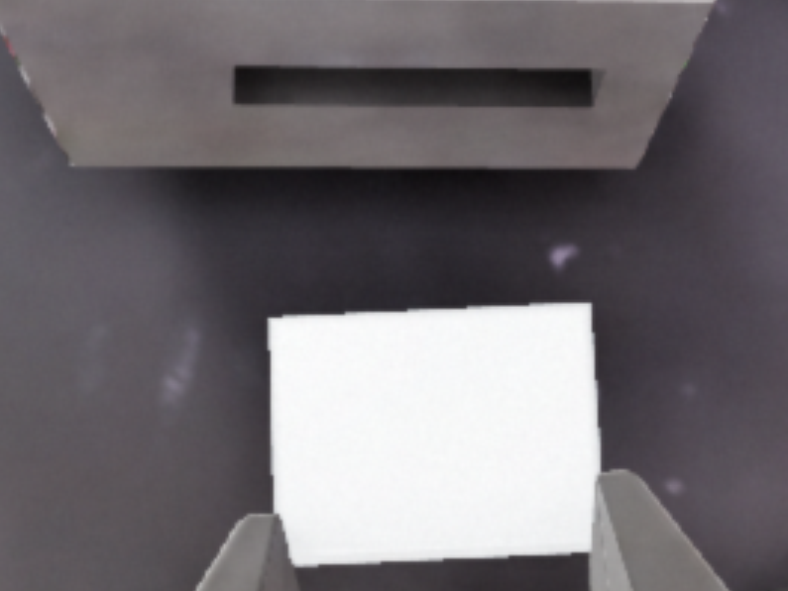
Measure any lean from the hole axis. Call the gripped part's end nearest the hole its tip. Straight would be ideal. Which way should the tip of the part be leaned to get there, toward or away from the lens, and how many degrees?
Away from the lens, 2°
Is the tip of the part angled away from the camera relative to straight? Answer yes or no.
no
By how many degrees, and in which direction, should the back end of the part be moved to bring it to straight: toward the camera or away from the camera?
2°, toward the camera
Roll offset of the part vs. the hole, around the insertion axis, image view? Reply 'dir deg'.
ccw 5
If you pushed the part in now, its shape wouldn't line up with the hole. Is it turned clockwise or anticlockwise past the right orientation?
It's turned anticlockwise past it.
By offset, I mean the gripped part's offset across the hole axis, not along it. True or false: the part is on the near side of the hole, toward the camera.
False
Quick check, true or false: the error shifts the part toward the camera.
False
